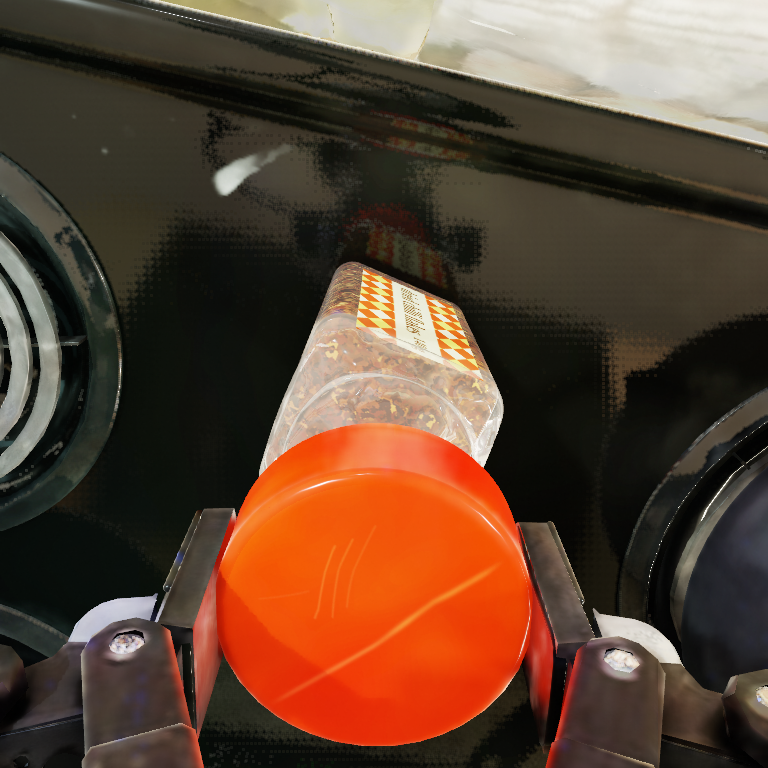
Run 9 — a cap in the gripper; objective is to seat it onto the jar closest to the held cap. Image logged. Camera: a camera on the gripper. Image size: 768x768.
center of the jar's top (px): [378, 505]
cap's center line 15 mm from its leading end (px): [373, 598]
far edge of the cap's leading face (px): [370, 673]
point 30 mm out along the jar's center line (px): [375, 575]
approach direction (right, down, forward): [0.01, -0.32, 0.95]
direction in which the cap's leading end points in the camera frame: [0.01, -0.31, 0.95]
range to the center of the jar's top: 18.3 cm
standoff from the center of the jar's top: 31 mm
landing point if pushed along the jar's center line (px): [377, 485]
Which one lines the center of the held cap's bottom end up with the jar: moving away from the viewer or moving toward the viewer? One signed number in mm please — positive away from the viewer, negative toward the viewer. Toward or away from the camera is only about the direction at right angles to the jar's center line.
5
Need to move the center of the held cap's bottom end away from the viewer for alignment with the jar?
yes
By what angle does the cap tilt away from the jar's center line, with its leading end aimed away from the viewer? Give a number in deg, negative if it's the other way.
1
